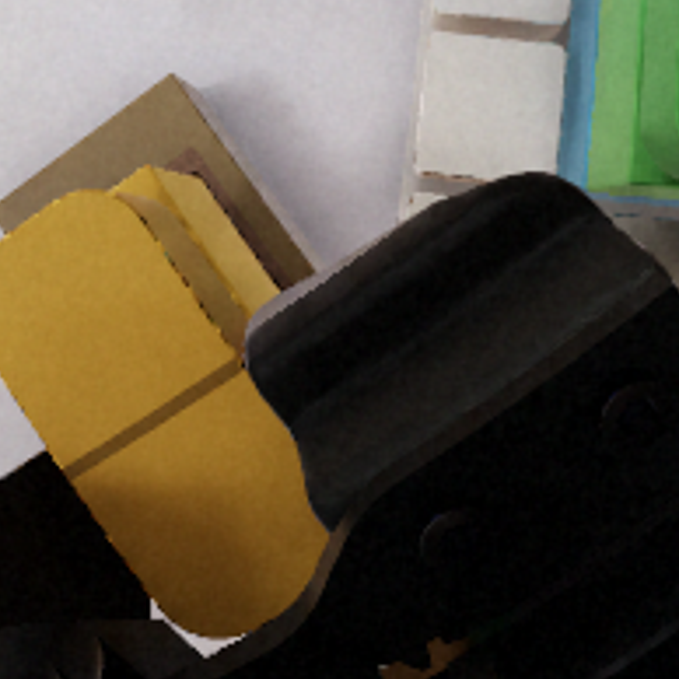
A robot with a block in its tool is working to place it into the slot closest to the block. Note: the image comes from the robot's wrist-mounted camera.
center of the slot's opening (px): [225, 345]
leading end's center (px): [229, 363]
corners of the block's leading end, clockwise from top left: [69, 267], [198, 175], [398, 456], [260, 544]
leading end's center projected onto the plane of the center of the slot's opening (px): [246, 350]
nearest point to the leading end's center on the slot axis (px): [206, 357]
